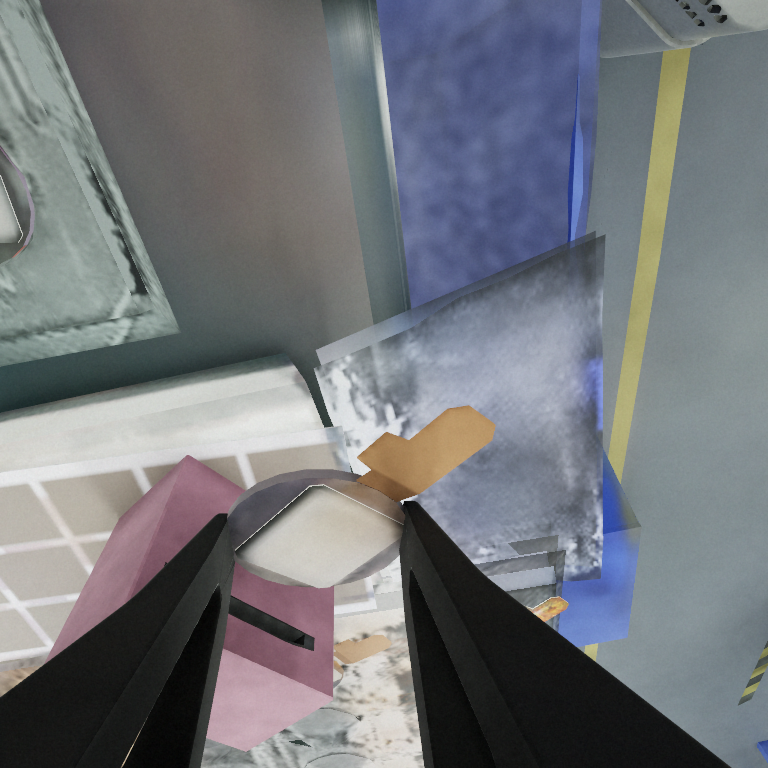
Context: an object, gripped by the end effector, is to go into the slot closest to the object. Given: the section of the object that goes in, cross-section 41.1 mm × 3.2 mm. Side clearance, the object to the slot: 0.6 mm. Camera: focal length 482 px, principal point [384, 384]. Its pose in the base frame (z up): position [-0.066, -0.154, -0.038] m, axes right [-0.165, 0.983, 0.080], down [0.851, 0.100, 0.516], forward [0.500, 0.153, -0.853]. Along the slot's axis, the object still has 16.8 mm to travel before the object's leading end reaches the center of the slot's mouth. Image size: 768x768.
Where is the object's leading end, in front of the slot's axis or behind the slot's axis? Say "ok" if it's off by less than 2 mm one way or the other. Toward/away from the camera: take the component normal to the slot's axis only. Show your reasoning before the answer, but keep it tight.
Leading end at [268, 576], slot at [244, 611]
Gap along the axis ≈ 16.8 mm
Pushed straight in, it lands at [226, 608]
Its miss has a component of 14.2 px toward the viewer
Scale that way ≈ 3.05 px/mm
Offset = 14.2 / 3.05 = 4.7 mm
Answer: In front

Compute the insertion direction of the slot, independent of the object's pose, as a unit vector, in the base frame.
[0.79, -0.61, 0.00]

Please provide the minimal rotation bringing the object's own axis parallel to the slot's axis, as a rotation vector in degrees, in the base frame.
[-4, -6, -7]

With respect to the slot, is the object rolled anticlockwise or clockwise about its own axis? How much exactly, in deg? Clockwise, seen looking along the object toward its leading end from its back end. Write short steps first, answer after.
Across its leading end, its midline runs from [242, 567] to [293, 584]
Matched to the slot, that would run from [243, 564] to [293, 586]
So it's rolled about 5° anticlockwise
Answer: Anticlockwise, 5 degrees

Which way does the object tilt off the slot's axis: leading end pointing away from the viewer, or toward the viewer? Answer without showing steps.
Away

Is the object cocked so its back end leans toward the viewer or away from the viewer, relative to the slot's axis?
Toward

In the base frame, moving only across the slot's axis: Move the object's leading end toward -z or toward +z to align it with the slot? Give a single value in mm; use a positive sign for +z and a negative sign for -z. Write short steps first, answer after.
Move toward the bottom of the picture ≈ 3.6 mm, along [0.48, 0.62, 0.62]
Move away from the viewer ≈ 4.6 mm, along [0.38, 0.49, -0.79]
z: 3.6 × 0.62 + 4.6 × -0.79 = -1.4 mm
Answer: -1.4

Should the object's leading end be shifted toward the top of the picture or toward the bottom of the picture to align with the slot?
Down

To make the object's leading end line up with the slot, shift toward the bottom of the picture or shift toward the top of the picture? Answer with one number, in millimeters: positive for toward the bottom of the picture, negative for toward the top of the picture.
3.6
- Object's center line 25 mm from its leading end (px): [329, 527]
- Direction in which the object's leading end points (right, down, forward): [-0.65, 0.61, 0.45]
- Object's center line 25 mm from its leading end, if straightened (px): [339, 522]
